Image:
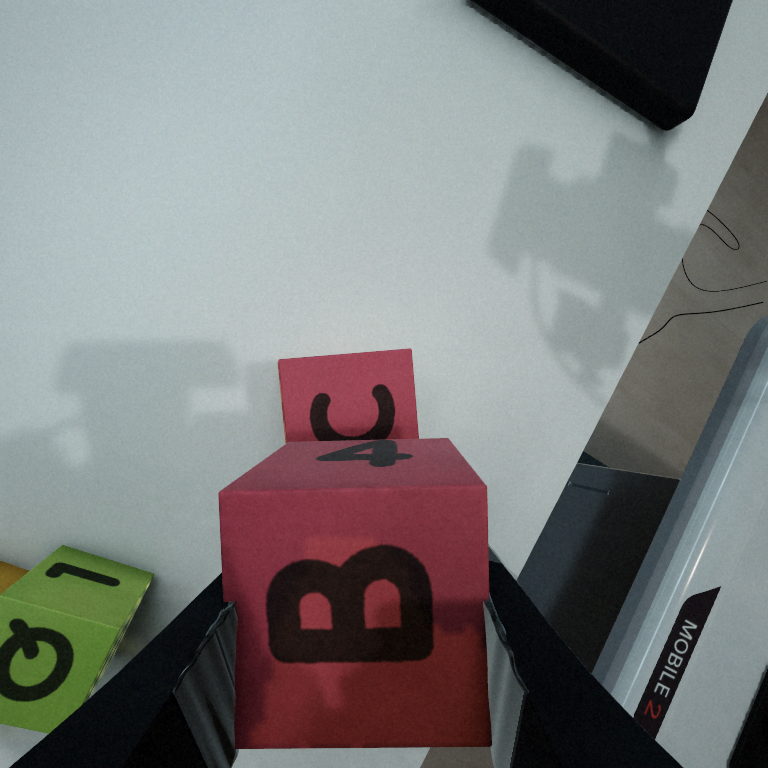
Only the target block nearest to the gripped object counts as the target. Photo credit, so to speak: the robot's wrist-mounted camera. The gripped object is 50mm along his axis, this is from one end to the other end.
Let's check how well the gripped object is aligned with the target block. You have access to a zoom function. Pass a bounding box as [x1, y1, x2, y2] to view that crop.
[100, 210, 540, 650]
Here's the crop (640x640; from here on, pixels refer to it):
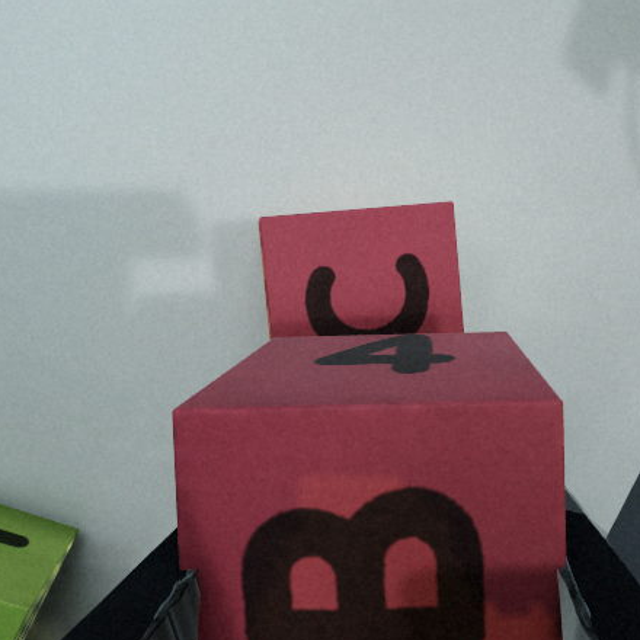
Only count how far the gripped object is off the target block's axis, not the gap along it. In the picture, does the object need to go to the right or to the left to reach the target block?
It needs to go to the left.
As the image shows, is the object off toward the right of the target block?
Yes
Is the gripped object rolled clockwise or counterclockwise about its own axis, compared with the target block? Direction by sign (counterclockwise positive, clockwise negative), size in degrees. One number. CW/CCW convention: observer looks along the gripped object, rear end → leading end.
-3
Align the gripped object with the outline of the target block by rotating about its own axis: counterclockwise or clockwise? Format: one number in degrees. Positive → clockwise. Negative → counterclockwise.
-3
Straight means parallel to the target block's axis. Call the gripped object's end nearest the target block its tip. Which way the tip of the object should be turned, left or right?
It should be turned to the left.
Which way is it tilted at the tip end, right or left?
right
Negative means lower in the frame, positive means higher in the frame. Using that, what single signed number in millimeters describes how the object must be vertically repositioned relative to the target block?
+27.5 mm
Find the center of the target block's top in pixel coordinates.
(369, 306)
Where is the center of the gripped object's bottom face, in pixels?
(393, 449)
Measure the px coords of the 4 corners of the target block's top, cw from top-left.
(258, 216), (454, 200), (469, 388), (279, 419)
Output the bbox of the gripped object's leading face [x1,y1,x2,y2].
[272, 330, 513, 565]
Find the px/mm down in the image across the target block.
3.9
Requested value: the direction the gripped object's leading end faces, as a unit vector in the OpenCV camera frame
[0.02, -0.04, 1.00]
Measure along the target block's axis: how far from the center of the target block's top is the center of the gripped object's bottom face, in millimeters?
Hard to tell when looking along the axis: about 23 to 39 mm. A look from the side would settle it.
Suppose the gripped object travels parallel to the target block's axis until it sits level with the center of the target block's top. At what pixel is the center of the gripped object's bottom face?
(372, 412)
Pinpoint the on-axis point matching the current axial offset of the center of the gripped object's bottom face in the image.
(390, 322)
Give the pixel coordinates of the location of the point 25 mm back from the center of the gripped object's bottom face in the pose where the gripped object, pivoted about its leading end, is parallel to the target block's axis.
(423, 502)
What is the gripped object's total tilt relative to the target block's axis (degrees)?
15
